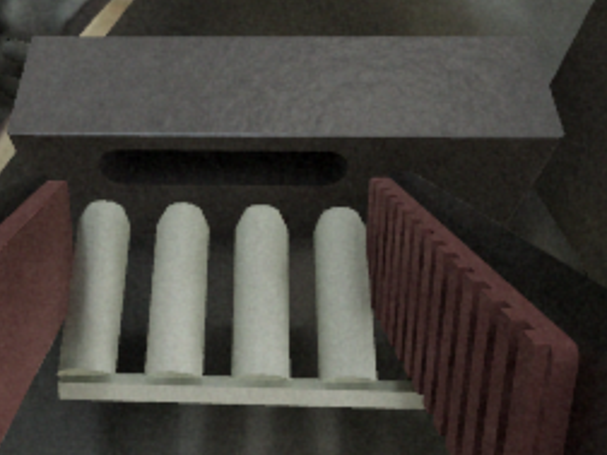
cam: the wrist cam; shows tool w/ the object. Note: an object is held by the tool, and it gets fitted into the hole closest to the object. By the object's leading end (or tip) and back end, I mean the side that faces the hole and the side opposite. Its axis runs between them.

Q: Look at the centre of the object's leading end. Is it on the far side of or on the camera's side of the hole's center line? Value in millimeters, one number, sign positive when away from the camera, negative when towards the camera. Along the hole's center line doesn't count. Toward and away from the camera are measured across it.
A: -14.2
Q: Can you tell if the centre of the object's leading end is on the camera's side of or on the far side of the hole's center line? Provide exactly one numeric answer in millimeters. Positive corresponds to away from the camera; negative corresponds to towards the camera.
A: -14.2
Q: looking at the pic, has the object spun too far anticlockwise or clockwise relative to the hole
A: clockwise
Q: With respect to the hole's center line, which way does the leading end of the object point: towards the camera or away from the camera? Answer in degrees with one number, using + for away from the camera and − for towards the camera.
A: -6
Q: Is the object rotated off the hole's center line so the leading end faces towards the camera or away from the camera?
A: Towards
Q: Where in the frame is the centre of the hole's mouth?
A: [222, 168]
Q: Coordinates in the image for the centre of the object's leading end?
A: [222, 212]
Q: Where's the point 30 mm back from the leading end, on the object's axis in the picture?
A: [216, 393]
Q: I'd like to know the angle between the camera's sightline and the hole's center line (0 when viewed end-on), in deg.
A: 53°
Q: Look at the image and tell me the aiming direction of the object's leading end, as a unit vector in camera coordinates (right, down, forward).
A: [0.03, -0.90, 0.43]
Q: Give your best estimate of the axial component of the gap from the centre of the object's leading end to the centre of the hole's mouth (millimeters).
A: 20.0 mm
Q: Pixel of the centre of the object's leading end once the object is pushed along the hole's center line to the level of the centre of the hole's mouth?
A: [225, 121]
